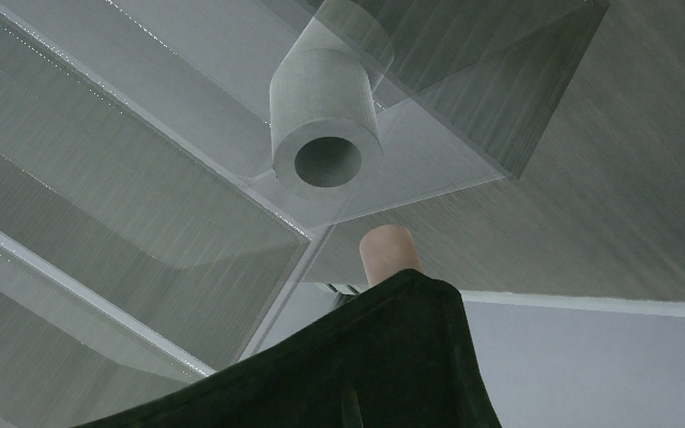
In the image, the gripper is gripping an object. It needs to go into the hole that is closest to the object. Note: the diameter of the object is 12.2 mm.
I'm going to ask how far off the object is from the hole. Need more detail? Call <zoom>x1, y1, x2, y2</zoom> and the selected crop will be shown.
<zoom>260, 30, 550, 320</zoom>
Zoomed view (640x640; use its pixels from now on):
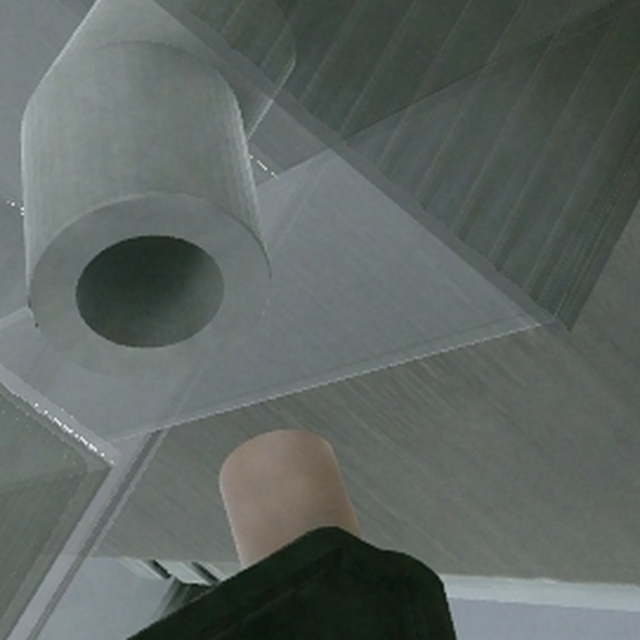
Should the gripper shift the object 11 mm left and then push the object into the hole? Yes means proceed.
No. Swing the object's back end 6° left and 3° toward the camera, pivoting on its leading end. Then make that move, and slide it straight in.
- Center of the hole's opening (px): (150, 293)
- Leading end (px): (276, 469)
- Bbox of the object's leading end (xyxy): [218, 428, 334, 508]
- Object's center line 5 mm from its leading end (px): (288, 506)
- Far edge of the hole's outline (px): (159, 347)
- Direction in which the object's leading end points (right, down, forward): [-0.19, -0.72, 0.67]
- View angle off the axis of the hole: 41°
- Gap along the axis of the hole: 29 mm
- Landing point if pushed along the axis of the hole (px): (244, 288)
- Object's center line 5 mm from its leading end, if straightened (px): (283, 505)
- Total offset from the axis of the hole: 11 mm
